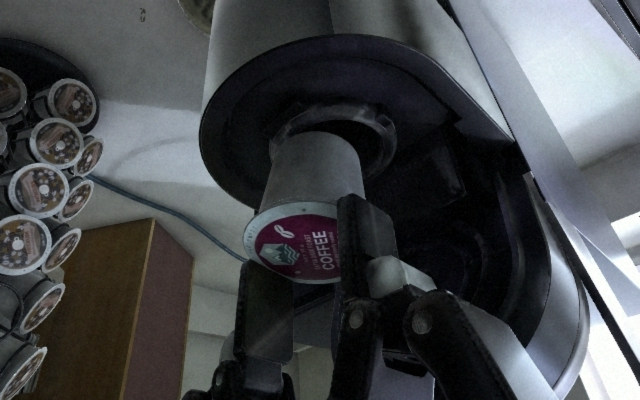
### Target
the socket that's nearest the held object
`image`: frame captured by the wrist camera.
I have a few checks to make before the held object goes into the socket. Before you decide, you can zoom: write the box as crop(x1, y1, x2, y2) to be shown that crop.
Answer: crop(200, 80, 460, 340)
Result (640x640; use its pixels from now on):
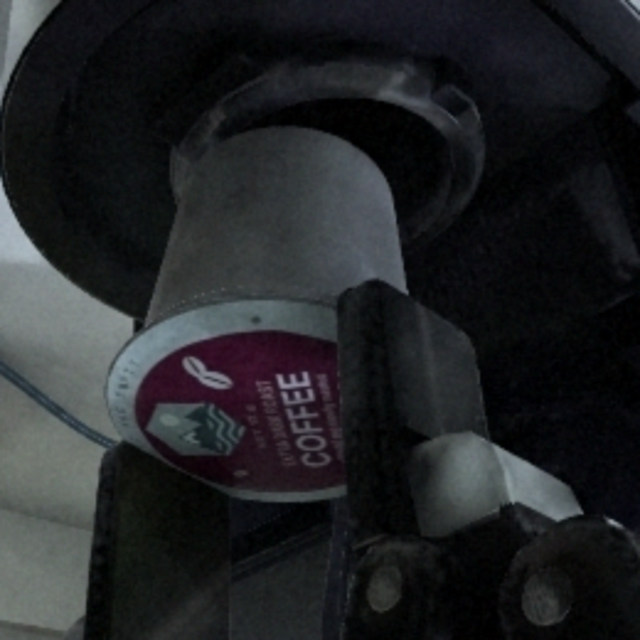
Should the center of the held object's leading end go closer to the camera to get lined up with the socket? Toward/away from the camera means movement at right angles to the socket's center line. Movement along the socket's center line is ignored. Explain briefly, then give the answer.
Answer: Leading end at (287, 207), socket at (330, 191)
Gap along the axis ≈ 5.3 mm
Pushed straight in, it lands at (285, 185)
Its miss has a component of 11.8 px closer to the camera
Scale that way ≈ 3.65 px/mm
Offset = 11.8 / 3.65 = 3.2 mm
So: No
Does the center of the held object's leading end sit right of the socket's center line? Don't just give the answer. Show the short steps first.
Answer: Leading end at (287, 207), socket at (330, 191)
Gap along the axis ≈ 5.3 mm
Pushed straight in, it lands at (285, 185)
Its miss has a component of 44.3 px left
Scale that way ≈ 5.52 px/mm
Offset = 44.3 / 5.52 = 8.0 mm
So: No
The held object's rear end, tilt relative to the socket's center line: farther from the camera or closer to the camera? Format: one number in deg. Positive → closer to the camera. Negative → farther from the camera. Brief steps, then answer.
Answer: If it were straight, the held object would be seen about 50° from end-on
It's seen about 43° from end-on
Its rear end leans 50 - 43 = 7° closer to the camera, so its leading end points farther from the camera
So: 7
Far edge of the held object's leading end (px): (296, 280)
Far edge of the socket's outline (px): (337, 267)
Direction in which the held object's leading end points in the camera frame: [0.04, -0.74, 0.68]
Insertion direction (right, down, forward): [-0.08, -0.81, 0.58]
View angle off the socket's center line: 49°
